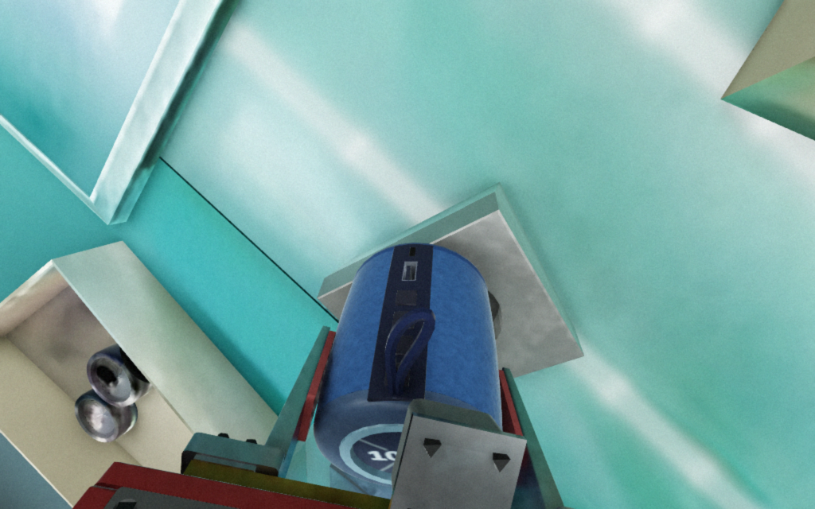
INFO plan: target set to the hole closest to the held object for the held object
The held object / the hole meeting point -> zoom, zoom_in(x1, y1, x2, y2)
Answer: zoom_in(270, 100, 590, 420)
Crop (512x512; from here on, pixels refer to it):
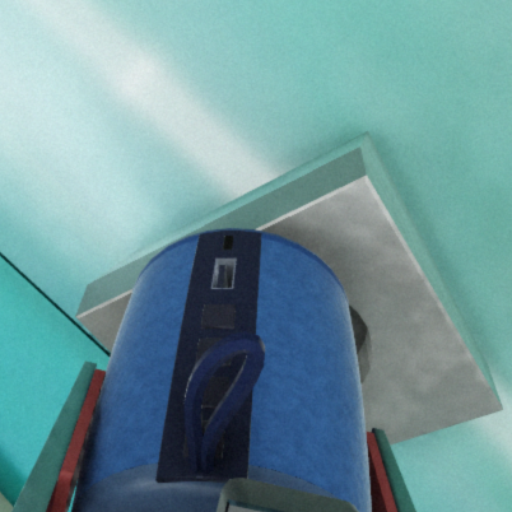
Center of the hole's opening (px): (270, 355)
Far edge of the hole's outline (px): (266, 421)
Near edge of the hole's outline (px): (275, 275)
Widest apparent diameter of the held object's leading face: 215 px
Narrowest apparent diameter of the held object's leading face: 153 px
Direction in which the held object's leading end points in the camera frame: [0.08, -0.63, 0.77]
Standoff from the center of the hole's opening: 8.0 mm
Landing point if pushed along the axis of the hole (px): (240, 296)
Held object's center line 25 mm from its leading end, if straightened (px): (235, 364)

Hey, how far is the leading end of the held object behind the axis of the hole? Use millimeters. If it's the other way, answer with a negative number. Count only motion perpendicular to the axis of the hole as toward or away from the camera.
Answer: -28.4

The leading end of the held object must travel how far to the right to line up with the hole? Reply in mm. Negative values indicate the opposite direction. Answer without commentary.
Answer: 11.9

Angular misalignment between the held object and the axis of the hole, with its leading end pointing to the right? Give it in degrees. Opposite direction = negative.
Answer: 0

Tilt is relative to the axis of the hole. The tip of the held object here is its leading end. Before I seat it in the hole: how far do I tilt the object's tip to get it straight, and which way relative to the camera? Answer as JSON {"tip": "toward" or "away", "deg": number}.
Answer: {"tip": "away", "deg": 3}
